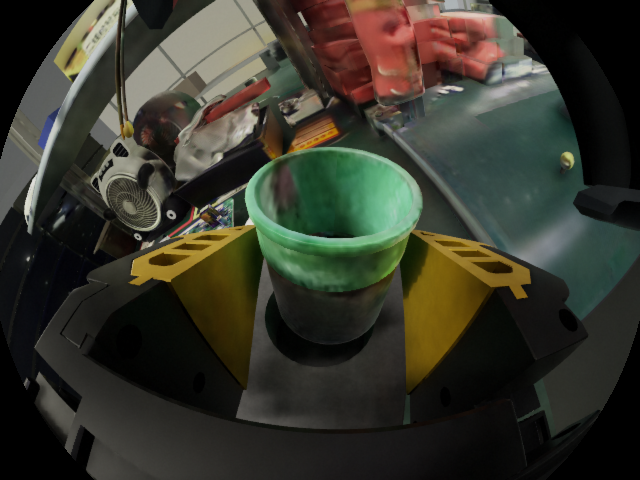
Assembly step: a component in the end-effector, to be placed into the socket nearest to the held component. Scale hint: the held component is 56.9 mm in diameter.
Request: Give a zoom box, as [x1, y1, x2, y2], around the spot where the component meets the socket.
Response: [220, 130, 500, 410]
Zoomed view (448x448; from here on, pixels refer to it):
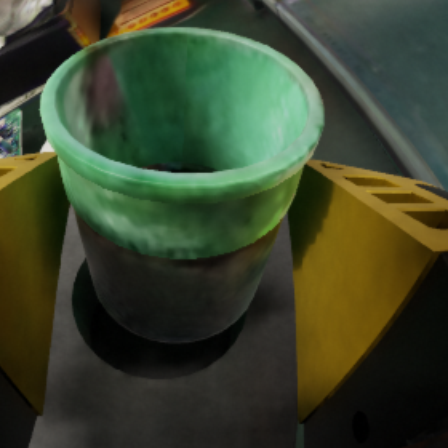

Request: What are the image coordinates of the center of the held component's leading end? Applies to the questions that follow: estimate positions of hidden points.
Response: (175, 264)

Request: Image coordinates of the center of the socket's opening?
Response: (160, 292)

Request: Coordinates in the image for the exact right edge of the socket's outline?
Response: (248, 293)

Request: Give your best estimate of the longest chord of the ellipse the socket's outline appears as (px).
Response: 176

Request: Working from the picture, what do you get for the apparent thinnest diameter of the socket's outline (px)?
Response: 157

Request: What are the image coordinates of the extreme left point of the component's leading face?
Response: (93, 261)

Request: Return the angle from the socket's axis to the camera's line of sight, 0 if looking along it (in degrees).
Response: 25.3

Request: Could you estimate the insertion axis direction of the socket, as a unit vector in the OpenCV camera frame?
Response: [0.00, 0.69, 0.72]

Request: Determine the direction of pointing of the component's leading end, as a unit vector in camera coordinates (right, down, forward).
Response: [0.01, 0.69, 0.72]

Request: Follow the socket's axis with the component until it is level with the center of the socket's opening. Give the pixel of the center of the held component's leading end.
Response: (175, 266)

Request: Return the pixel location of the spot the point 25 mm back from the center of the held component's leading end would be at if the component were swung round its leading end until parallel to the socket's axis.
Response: (178, 221)

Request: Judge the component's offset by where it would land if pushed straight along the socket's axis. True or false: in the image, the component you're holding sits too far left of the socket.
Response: False

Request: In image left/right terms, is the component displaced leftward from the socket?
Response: No

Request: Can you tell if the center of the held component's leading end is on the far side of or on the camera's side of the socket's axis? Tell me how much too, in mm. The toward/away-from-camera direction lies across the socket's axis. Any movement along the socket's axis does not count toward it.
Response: 10.1 mm to the far side

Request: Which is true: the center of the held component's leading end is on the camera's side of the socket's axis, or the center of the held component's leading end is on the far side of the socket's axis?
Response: far side

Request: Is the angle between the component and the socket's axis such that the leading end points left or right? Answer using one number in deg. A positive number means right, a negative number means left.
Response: +0.4

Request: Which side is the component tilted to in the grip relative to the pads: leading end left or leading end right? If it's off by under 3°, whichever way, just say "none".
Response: none
